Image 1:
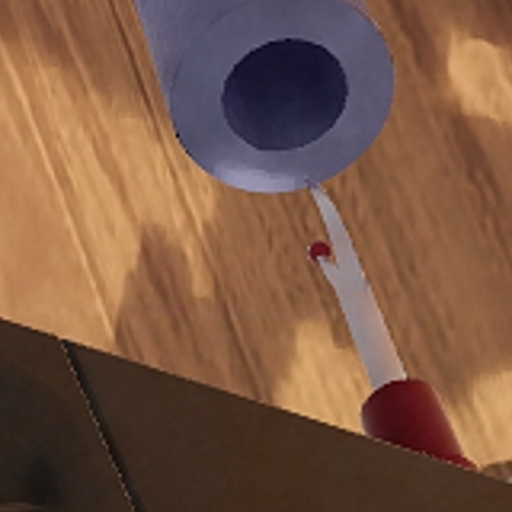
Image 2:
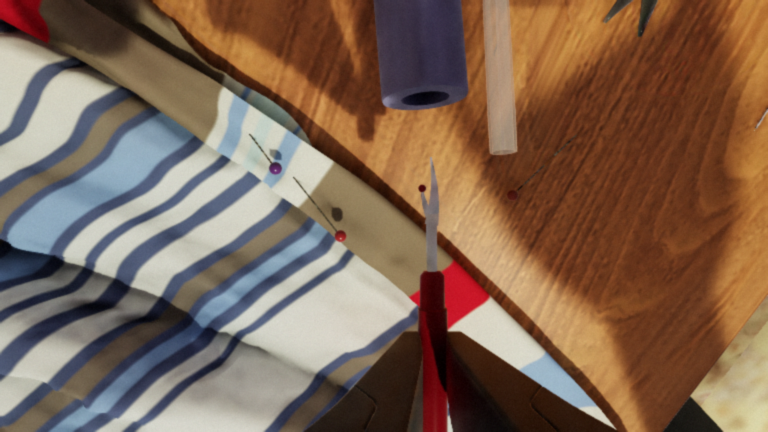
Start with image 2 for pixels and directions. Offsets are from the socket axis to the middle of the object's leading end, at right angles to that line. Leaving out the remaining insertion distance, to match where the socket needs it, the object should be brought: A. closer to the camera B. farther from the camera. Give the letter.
B
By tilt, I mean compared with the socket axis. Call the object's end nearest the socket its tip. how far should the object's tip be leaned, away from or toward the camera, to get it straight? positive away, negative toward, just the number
+2°
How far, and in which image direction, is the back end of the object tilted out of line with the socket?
4° to the left
